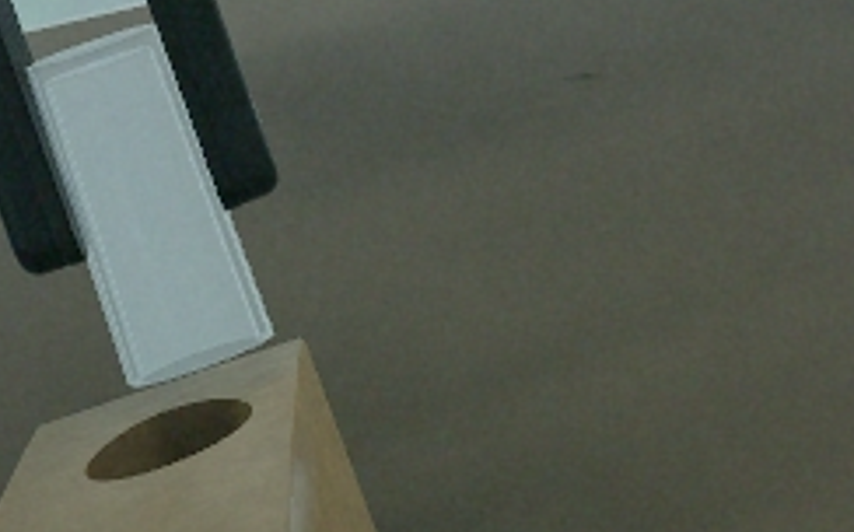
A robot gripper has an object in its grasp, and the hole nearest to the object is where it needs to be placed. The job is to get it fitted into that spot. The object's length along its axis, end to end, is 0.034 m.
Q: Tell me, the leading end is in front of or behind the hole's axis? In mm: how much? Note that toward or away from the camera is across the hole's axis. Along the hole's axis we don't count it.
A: 7.0 mm behind
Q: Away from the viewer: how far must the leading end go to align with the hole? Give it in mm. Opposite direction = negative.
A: -7.0
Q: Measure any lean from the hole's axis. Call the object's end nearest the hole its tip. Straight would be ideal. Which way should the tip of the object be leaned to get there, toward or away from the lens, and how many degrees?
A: Away from the lens, 8°
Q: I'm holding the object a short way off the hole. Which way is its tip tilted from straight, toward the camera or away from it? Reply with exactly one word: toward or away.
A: toward
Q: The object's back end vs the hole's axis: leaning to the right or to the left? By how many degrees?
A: 2° right
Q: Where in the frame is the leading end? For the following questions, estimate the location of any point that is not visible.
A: x=201, y=359
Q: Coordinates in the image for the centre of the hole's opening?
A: x=168, y=437
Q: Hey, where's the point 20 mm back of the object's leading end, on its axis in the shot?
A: x=137, y=177
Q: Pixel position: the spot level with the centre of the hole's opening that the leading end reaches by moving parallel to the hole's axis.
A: x=215, y=396
